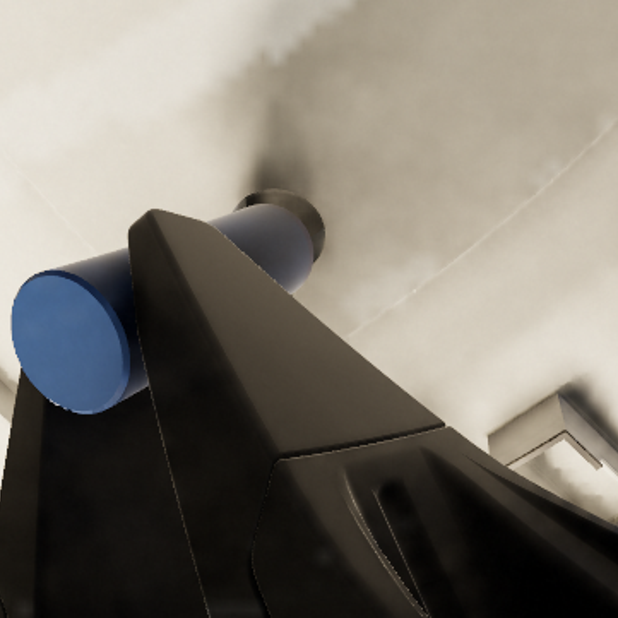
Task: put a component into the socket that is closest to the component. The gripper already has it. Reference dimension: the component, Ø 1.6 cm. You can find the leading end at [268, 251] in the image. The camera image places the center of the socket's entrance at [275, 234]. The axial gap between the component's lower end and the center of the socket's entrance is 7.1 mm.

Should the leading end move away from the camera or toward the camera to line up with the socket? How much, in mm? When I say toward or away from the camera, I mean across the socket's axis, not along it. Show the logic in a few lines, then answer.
Leading end at [268, 251], socket at [275, 234]
Gap along the axis ≈ 7.1 mm
Pushed straight in, it lands at [276, 232]
Its miss has a component of 2.0 px toward the camera
Scale that way ≈ 5.09 px/mm
Offset = 2.0 / 5.09 = 0.4 mm
Answer: 0.4 mm away
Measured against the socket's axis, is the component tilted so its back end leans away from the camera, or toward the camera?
Toward
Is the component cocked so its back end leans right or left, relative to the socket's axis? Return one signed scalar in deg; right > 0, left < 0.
-18
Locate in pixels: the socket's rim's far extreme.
[259, 272]
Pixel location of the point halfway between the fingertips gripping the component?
[117, 272]
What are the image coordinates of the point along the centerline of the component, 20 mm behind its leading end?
[206, 282]
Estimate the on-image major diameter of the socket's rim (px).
97
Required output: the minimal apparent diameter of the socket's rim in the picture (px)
85
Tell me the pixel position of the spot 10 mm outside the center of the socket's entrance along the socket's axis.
[264, 261]
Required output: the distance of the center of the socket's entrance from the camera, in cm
11.8 cm
